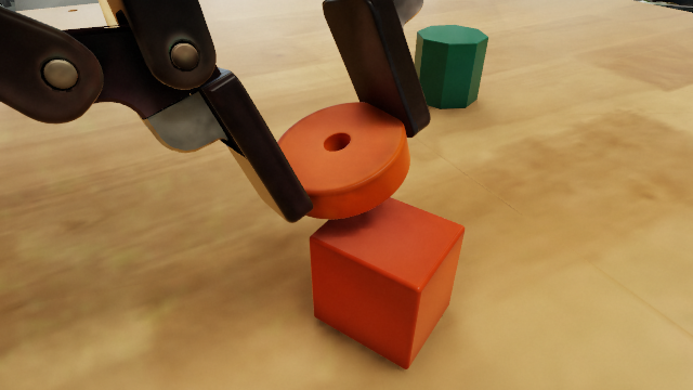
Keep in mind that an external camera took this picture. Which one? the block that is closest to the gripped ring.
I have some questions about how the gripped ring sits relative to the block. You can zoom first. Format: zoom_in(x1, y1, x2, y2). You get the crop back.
zoom_in(210, 0, 560, 350)
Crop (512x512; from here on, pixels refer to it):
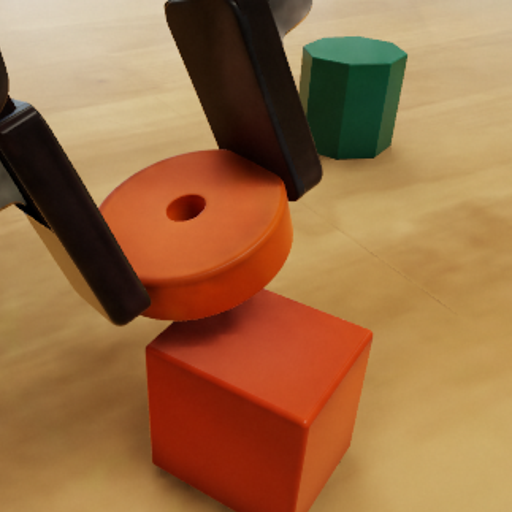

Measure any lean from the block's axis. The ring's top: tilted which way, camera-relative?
Toward the camera.

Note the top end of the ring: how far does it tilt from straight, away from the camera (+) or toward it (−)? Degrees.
-10°

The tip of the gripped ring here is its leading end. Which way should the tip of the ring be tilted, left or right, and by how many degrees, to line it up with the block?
Left, 14 degrees

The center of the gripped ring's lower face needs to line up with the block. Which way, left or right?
right

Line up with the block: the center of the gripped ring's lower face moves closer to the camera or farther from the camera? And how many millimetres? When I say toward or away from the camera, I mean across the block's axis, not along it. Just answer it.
closer, 14.1 mm

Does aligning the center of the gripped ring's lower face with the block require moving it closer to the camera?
yes
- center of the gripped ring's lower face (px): [197, 248]
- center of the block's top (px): [260, 336]
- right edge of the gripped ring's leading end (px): [294, 233]
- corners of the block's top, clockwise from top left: [141, 346], [225, 270], [376, 327], [308, 426]
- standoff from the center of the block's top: 9.5 mm
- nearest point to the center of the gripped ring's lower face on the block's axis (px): [263, 295]
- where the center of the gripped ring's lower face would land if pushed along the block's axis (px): [197, 288]
